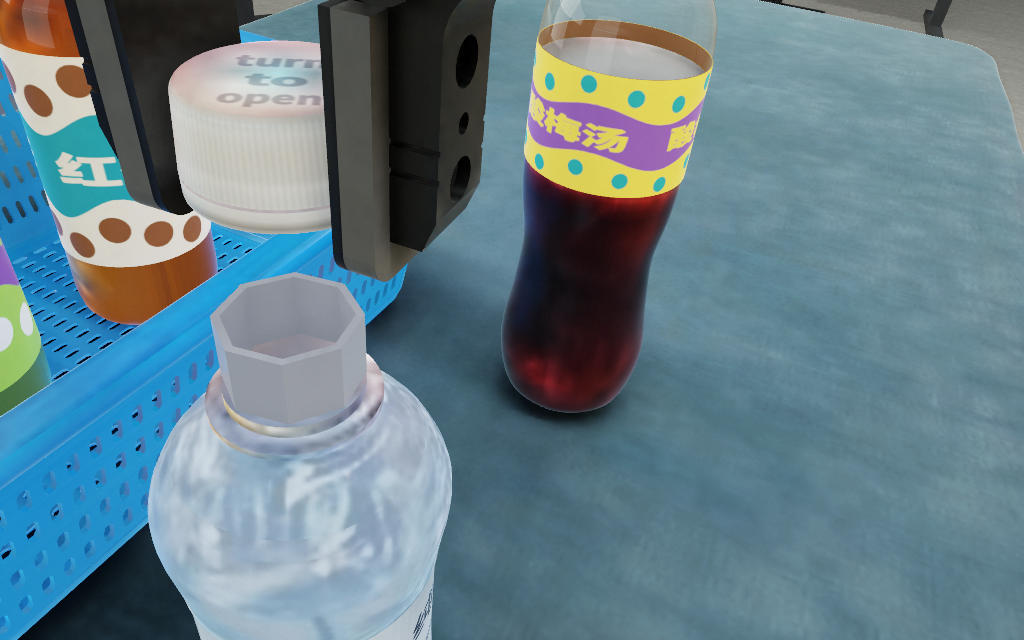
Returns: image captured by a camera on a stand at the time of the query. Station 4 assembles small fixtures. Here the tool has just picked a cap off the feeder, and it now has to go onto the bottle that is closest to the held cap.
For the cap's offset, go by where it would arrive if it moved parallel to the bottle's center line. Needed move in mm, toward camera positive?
1 mm
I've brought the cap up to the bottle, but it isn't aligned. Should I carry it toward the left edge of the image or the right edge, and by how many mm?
The left edge, 3 mm
